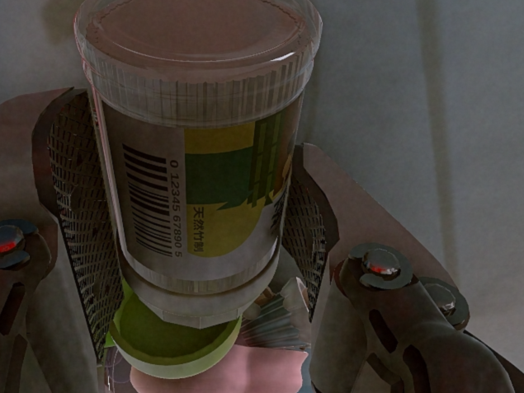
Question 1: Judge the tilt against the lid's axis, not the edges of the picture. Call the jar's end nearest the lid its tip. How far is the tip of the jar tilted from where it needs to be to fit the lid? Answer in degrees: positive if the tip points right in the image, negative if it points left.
-5°

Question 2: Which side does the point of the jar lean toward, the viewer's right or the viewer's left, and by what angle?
The viewer's left, 5°

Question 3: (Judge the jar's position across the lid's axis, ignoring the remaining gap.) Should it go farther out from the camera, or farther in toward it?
Farther out from the camera, 3.8 mm.

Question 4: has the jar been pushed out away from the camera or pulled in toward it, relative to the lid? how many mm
pulled in toward the camera, 3.8 mm

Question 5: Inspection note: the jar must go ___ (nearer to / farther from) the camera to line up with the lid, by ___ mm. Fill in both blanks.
Farther from, 3.8 mm

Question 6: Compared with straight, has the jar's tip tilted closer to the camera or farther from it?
Farther from the camera.

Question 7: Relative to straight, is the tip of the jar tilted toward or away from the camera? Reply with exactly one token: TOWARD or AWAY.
AWAY

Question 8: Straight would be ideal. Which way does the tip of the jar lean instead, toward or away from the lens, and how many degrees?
Away from the lens, 2°

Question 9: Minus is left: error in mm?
8.8 mm

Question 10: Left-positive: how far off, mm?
-8.8 mm
